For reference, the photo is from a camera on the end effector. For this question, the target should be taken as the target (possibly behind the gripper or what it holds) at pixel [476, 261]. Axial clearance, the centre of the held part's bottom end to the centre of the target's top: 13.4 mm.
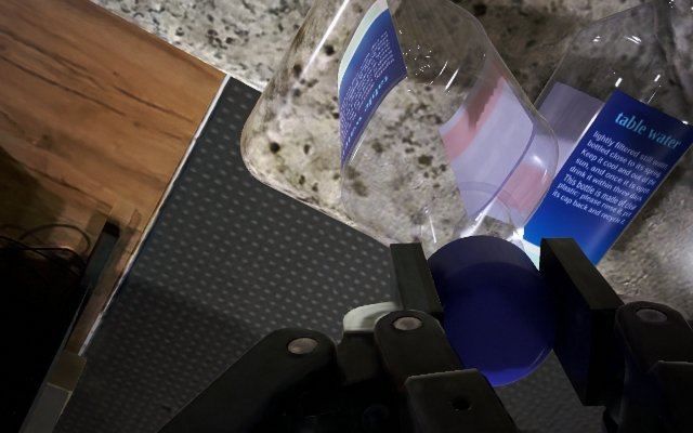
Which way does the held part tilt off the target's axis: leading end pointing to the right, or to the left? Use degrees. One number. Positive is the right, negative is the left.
-4
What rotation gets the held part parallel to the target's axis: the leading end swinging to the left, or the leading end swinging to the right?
right
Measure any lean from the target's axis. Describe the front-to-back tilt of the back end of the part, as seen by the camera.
Leaning toward the camera
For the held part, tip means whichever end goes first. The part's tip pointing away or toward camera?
away
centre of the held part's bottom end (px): (476, 294)
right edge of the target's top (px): (524, 247)
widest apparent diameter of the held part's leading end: 129 px
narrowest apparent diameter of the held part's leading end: 114 px
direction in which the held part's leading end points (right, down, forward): [-0.02, -0.32, 0.95]
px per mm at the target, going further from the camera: 3.1
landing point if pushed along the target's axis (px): (466, 263)
